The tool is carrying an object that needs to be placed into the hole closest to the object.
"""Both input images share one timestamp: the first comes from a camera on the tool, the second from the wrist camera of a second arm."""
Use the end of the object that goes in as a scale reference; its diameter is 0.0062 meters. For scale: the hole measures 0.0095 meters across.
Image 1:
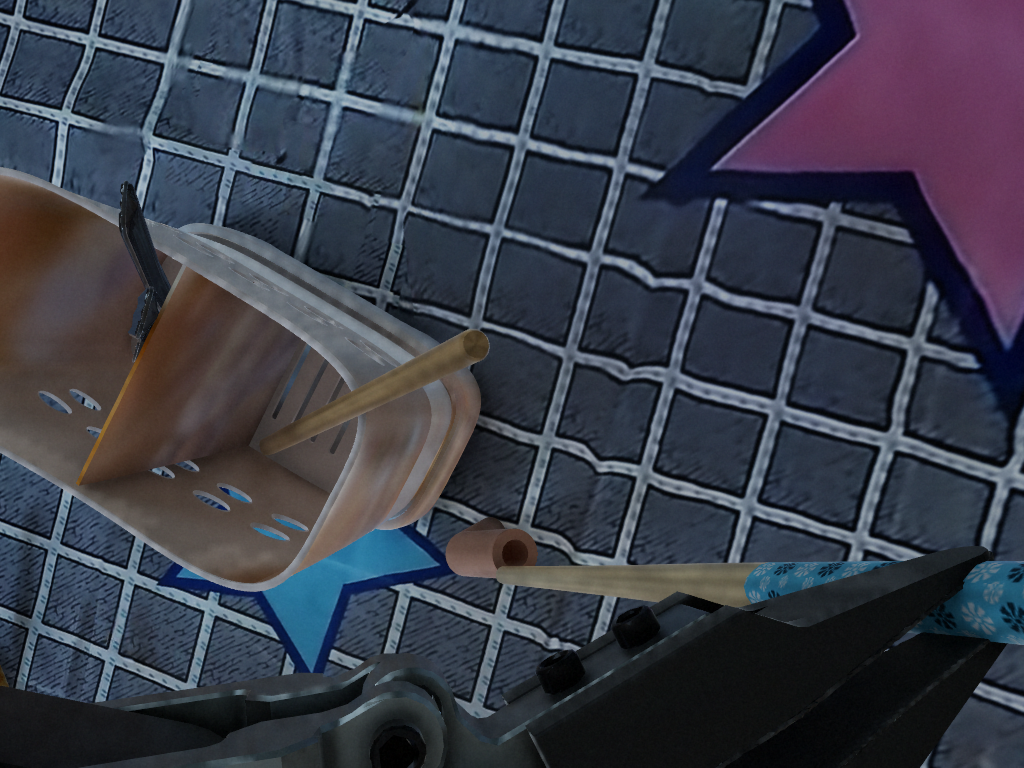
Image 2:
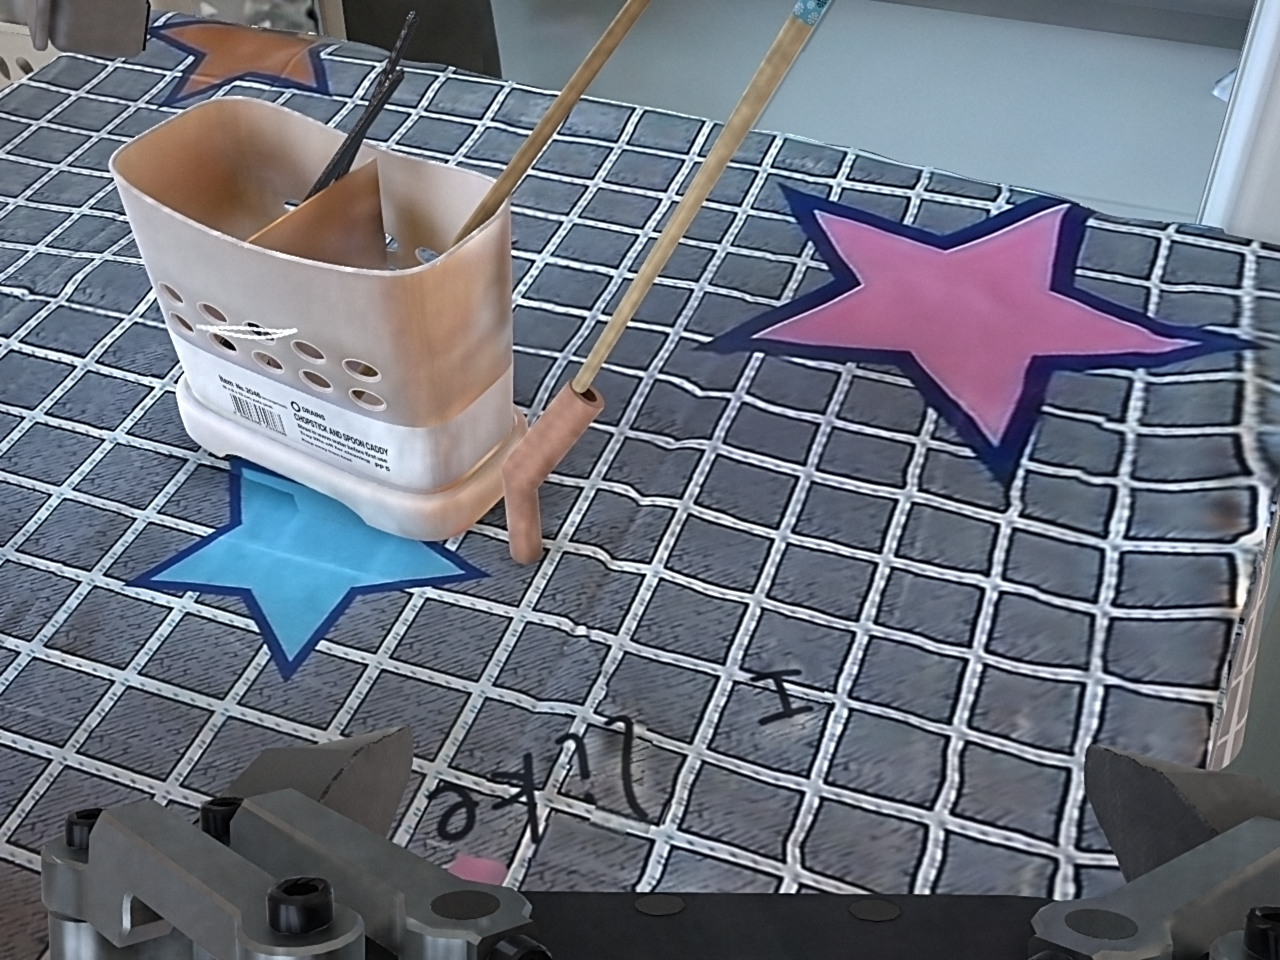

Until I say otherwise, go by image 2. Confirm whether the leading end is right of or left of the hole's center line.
left

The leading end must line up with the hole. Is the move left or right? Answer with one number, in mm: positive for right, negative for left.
4

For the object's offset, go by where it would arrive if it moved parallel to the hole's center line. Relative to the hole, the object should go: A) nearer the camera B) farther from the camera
B
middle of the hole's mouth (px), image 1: (515, 553)
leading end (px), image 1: (503, 574)
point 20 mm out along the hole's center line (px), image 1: (540, 553)
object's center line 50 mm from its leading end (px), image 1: (553, 577)
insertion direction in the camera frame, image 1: [-0.40, 0.17, 0.90]
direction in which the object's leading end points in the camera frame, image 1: [-0.29, 0.18, 0.94]
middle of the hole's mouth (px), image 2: (586, 393)
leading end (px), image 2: (577, 388)
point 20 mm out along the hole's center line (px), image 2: (616, 355)
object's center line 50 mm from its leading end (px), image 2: (642, 283)
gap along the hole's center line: 3 mm
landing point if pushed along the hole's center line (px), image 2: (573, 394)
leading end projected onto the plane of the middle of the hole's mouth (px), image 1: (499, 574)
